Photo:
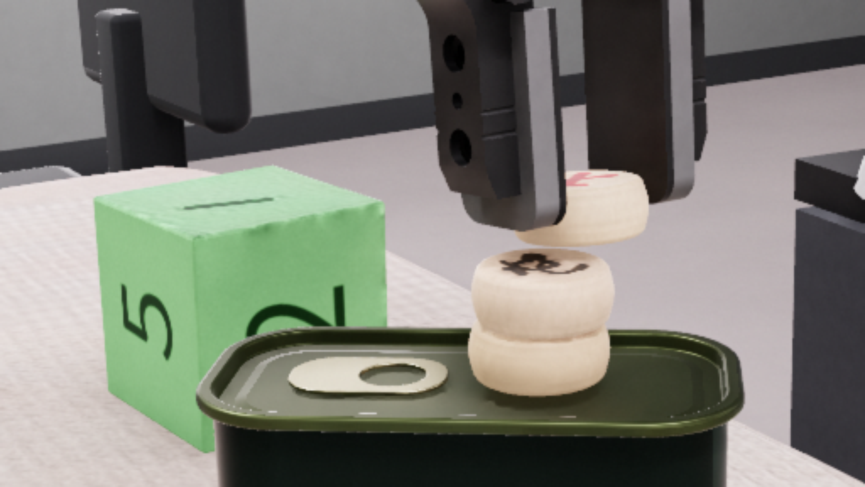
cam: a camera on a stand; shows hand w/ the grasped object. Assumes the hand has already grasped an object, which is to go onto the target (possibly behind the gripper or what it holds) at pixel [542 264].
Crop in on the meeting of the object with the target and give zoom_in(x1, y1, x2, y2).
zoom_in(400, 120, 710, 430)
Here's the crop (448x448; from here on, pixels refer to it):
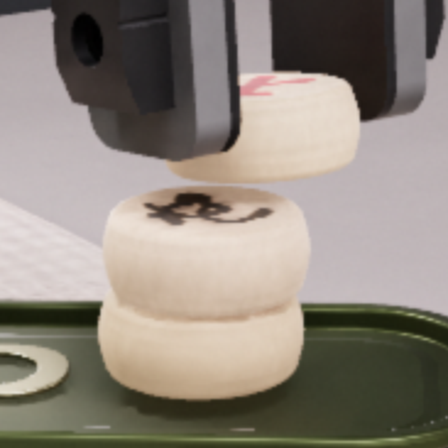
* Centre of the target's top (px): [205, 208]
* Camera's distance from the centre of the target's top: 29.7 cm

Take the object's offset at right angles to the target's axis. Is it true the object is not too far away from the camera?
No

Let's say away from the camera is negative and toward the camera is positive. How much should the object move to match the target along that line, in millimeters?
+12.3 mm
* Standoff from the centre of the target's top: 1.8 mm
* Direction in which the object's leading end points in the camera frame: [0.07, 0.98, 0.19]

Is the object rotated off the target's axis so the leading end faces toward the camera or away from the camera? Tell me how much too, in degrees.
Toward, 4°
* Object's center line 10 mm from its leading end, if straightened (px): [260, 88]
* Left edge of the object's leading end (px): [166, 172]
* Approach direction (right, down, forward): [0.03, 0.96, 0.27]
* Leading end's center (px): [260, 166]
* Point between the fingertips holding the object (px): [257, 70]

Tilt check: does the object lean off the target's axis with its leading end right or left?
Right

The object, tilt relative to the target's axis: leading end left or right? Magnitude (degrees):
Right, 3°
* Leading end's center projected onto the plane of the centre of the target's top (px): [261, 180]
